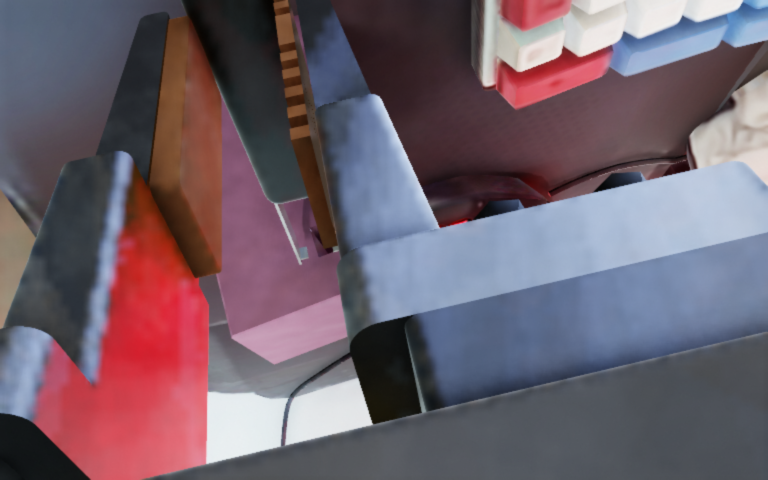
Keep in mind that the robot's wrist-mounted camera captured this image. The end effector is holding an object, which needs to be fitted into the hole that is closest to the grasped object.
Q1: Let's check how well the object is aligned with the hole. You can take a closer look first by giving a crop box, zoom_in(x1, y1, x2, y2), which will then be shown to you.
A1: zoom_in(180, 100, 400, 320)
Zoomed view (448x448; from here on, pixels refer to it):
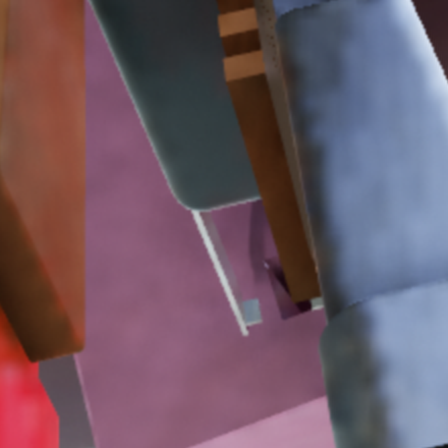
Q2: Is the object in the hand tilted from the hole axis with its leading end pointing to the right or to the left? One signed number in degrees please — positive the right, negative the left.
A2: -5
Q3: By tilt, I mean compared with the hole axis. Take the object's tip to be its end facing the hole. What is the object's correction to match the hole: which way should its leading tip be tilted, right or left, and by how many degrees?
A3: Right, 5 degrees
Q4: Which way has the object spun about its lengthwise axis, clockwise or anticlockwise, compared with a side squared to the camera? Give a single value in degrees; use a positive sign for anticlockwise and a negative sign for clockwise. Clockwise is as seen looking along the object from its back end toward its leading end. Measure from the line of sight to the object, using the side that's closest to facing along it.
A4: -7
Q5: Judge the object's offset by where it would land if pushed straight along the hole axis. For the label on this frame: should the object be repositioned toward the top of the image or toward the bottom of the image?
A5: Top
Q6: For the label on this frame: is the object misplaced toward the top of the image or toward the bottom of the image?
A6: Bottom
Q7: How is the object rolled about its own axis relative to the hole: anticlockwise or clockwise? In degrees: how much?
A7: 5 degrees clockwise
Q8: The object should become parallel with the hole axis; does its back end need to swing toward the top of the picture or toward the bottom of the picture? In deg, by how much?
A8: 8 degrees down
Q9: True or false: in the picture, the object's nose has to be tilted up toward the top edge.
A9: True
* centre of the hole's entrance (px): (323, 270)
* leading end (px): (285, 305)
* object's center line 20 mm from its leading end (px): (252, 210)
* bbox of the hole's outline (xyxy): [263, 221, 385, 320]
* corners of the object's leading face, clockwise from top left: (237, 294), (325, 273), (334, 316), (244, 337)
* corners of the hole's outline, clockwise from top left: (263, 260), (364, 221), (385, 281), (282, 320)
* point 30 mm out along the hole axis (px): (249, 155)
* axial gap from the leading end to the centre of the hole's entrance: 2.2 mm
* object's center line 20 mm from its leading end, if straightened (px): (233, 235)
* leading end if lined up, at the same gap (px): (319, 263)
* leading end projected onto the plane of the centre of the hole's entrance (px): (290, 311)
